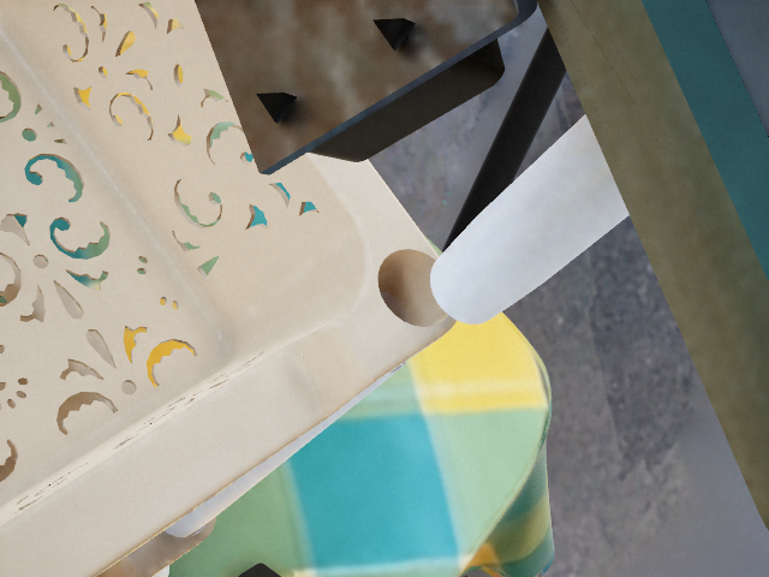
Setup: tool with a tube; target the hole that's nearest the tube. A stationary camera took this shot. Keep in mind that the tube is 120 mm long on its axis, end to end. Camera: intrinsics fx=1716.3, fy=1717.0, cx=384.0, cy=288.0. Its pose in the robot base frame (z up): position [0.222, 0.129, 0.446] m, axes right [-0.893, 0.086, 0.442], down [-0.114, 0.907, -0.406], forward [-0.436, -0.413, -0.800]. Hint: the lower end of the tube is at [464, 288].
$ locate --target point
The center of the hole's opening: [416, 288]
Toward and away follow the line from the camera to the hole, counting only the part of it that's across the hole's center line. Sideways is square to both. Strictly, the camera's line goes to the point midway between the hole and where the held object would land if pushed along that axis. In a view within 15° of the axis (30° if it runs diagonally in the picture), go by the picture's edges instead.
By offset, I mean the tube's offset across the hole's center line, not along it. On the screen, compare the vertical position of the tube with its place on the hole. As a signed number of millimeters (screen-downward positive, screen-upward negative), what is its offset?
+6.1 mm

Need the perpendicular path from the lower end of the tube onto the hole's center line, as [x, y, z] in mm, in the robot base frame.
[6.0, -2.9, 0.0]

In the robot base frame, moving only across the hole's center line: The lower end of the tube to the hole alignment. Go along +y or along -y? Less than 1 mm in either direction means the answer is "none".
-y

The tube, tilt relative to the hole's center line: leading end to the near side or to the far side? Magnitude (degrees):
1° to the far side

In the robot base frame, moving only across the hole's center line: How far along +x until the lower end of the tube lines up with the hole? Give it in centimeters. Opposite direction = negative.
0.60

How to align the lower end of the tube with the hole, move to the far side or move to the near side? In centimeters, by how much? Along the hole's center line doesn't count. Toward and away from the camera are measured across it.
0.26 cm to the near side

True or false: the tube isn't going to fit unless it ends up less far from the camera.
True

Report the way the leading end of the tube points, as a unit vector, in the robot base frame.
[-0.02, -0.01, -1.00]
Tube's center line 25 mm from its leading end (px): [530, 231]
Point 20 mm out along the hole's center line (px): [466, 243]
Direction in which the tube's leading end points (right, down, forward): [-0.43, 0.40, 0.81]
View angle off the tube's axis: 38°

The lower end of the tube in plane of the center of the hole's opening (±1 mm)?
No
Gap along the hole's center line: 0.80 cm
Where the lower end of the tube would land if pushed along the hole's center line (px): [445, 305]
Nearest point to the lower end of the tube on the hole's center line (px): [435, 270]
